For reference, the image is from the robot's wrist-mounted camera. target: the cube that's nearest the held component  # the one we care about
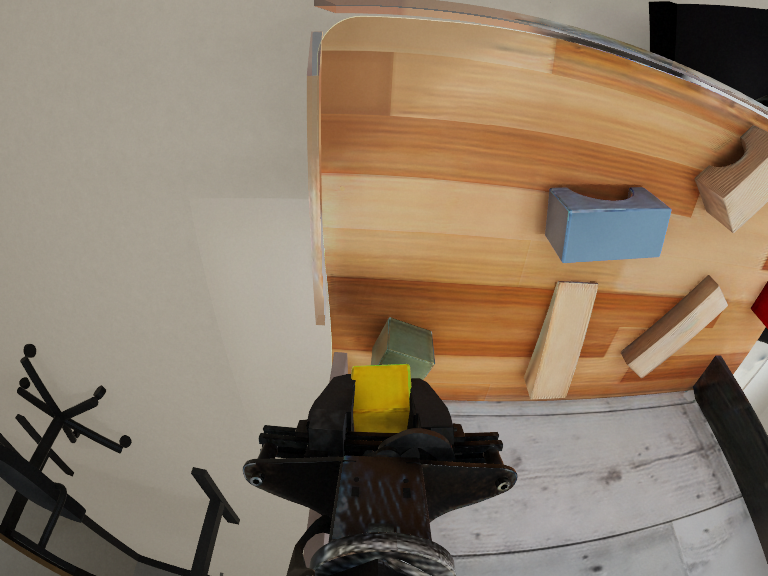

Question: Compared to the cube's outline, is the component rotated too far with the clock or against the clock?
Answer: against

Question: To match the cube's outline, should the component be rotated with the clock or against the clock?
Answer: with

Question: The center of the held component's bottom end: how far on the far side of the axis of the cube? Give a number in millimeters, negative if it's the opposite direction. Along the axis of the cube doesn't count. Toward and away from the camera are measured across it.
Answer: -16

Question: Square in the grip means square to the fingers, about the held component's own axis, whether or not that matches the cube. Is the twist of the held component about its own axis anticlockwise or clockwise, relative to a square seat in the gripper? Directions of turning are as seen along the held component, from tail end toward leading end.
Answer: Anticlockwise
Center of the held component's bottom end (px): (382, 382)
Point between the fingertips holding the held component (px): (381, 398)
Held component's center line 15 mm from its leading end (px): (382, 405)
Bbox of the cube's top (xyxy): [368, 349, 436, 393]
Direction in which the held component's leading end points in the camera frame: [0.01, -0.59, 0.81]
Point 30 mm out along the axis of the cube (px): (401, 414)

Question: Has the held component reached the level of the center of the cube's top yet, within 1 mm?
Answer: No
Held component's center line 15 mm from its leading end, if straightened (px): (381, 405)
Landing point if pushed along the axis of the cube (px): (383, 353)
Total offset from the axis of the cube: 19 mm
